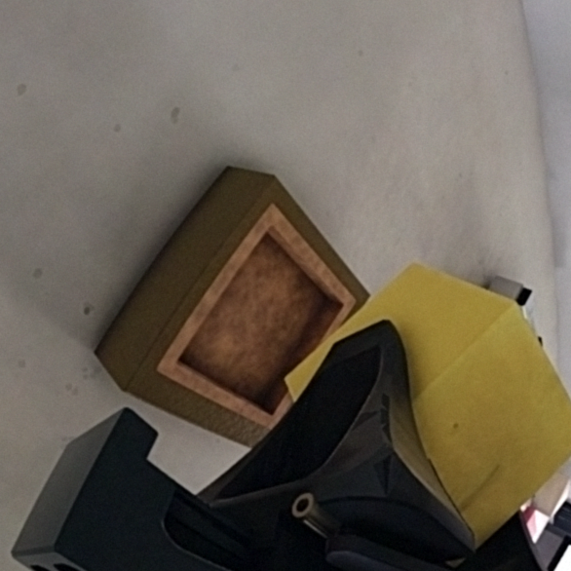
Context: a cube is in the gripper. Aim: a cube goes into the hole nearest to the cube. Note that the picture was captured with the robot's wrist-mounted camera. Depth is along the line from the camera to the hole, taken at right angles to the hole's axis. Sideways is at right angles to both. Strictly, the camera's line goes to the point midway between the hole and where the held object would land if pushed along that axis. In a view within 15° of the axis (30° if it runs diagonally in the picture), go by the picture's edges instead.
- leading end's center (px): x=398, y=375
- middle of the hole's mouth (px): x=270, y=329
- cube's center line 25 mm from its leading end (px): x=428, y=404
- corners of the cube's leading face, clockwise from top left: x=283, y=377, x=413, y=260, x=492, y=372, x=384, y=472
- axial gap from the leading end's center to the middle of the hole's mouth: 0.051 m
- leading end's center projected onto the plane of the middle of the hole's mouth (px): x=305, y=326
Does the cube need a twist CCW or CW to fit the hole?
It needs a 7° twist CCW.
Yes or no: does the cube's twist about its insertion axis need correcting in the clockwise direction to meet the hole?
No
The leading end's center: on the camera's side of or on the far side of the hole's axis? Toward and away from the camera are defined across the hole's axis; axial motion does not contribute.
far side
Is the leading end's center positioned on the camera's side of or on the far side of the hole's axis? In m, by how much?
0.018 m to the far side
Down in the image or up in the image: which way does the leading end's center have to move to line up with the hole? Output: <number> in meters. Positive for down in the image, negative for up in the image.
+0.008
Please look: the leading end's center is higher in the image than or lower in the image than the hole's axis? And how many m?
0.008 m higher
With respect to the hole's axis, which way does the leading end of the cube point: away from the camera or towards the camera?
away
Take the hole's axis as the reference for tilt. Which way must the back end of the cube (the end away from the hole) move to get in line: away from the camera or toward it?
Away from the camera
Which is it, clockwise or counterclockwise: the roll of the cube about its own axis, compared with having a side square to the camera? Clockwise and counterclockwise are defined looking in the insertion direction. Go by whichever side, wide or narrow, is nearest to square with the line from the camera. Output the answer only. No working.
clockwise
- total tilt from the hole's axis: 31 degrees
